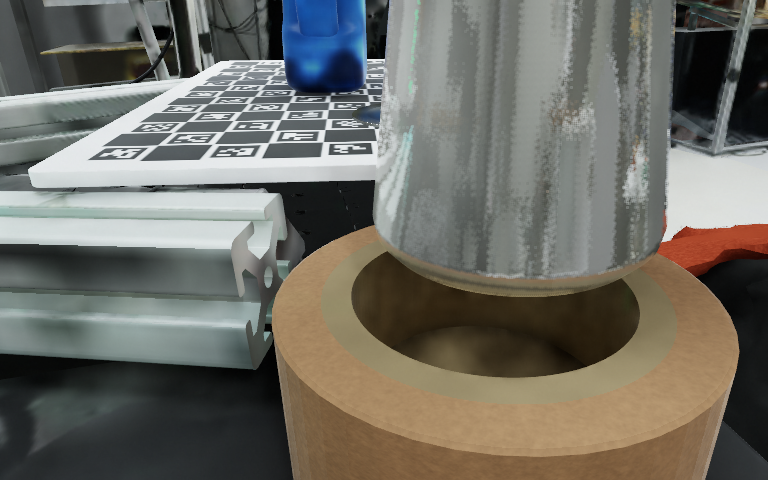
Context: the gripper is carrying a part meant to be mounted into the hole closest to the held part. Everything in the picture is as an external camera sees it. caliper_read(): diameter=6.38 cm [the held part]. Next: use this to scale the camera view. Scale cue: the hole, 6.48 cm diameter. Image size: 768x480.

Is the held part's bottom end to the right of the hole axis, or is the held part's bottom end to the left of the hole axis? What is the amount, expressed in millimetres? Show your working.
Lower end at (509, 236), hole at (488, 288)
Gap along the axis ≈ 11.0 mm
Pushed straight in, it lands at (507, 277)
Its miss has a component of 17.7 px to the right
Scale that way ≈ 4.3 px/mm
Offset = 17.7 / 4.3 = 4.1 mm
=> 4.1 mm right
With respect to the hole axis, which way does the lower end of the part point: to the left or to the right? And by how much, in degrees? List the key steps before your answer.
Lower end at (509, 236)
30 mm back along its center line: (515, 107)
If it were straight, that would be at (518, 106)
The difference has a component of 3.3 px to the left
At about 4.88 px/mm, that's 3.3 / 4.88 = 0.7 mm
Its tail end leans asin(0.7 / 30) = 1° that way, so its lower end points to the right
=> 1° right
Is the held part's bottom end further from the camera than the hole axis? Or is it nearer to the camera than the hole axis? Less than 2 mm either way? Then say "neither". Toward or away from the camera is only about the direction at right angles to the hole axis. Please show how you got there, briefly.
Lower end at (509, 236), hole at (488, 288)
Gap along the axis ≈ 11.0 mm
Pushed straight in, it lands at (507, 277)
Its miss has a component of 12.2 px further from the camera
Scale that way ≈ 2.02 px/mm
Offset = 12.2 / 2.02 = 6.0 mm
=> Further
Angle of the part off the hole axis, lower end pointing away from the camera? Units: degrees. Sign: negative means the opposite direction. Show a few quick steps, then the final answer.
If it were straight, the part would be seen about 66° from end-on
It's seen about 65° from end-on
Its tail end leans 66 - 65 = 1° nearer to the camera, so its lower end points further from the camera
=> 1
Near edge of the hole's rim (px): (480, 376)
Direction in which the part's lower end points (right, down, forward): [0.06, 0.90, 0.43]
